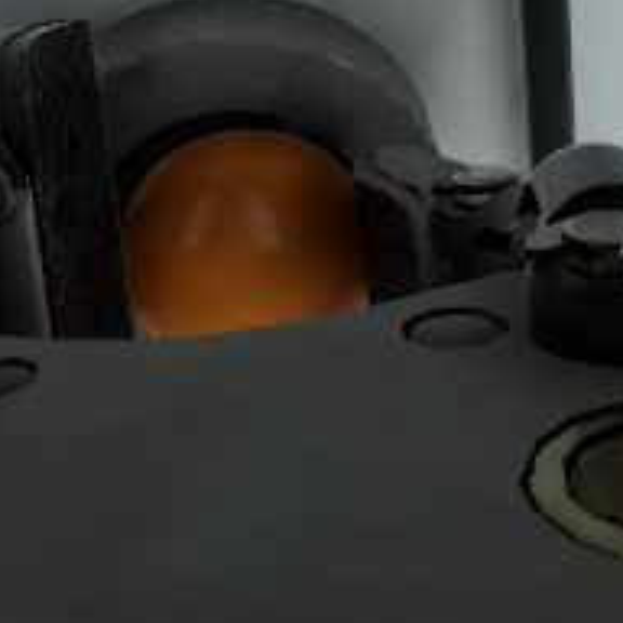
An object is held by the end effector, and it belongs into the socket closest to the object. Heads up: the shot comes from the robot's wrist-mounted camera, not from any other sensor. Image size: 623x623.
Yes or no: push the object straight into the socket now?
No. Shift the object 1.6 mm left and 1.6 mm away from the camera. Then slide it straight in.
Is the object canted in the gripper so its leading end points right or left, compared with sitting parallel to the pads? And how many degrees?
0°
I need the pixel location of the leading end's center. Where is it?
[246, 229]
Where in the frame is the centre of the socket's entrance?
[232, 227]
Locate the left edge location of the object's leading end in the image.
[124, 237]
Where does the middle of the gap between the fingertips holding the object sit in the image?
[246, 232]
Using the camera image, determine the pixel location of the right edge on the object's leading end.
[368, 221]
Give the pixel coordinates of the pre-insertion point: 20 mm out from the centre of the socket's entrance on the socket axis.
[239, 350]
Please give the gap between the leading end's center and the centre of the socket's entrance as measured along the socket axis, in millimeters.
2.5
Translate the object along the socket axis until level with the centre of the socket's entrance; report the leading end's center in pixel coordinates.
[245, 215]
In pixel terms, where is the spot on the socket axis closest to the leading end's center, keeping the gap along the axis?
[233, 241]
